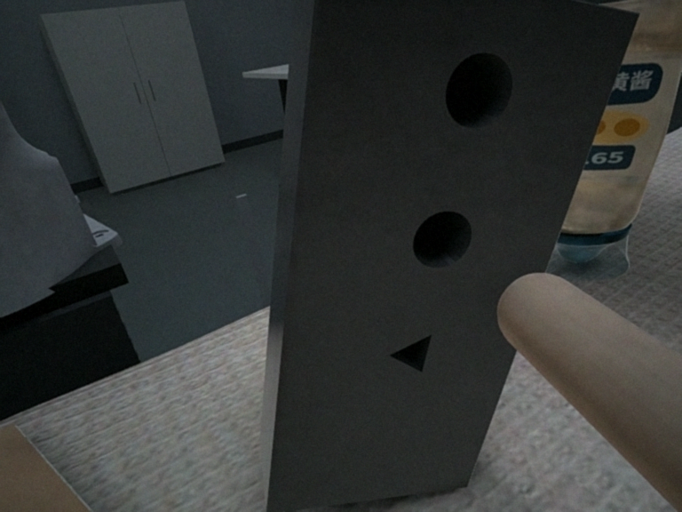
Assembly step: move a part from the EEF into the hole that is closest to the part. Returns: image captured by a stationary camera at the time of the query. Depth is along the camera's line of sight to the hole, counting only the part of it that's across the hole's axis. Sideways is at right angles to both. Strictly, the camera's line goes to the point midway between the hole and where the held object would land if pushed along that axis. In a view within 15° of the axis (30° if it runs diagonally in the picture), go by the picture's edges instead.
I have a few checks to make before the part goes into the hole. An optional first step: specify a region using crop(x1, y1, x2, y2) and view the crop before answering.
crop(312, 130, 682, 500)
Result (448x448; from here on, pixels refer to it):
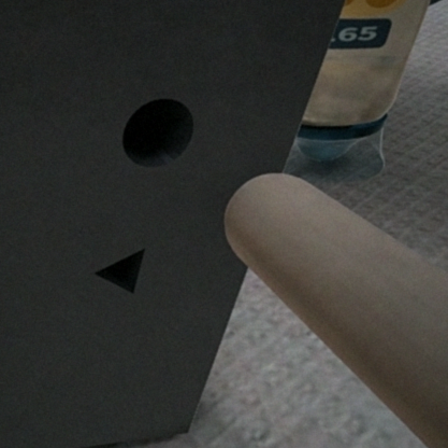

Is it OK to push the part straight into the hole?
Not yet. Swing the part's back end 2° down in the image and 2° farther from the camera, pivoting on its leading end. Shift the part 0.0020 m down in the image. Then push it straight in.

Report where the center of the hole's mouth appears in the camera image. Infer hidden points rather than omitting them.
(158, 133)

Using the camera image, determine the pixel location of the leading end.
(255, 205)

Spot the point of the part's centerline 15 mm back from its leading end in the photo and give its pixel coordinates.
(322, 258)

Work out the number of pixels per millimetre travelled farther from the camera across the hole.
3.9

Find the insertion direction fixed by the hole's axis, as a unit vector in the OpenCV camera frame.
[-0.23, -0.43, 0.87]

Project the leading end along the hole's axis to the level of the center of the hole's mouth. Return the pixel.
(164, 126)

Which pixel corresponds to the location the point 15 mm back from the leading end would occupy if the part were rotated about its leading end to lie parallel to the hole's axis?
(320, 263)

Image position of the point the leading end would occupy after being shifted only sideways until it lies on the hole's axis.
(246, 214)
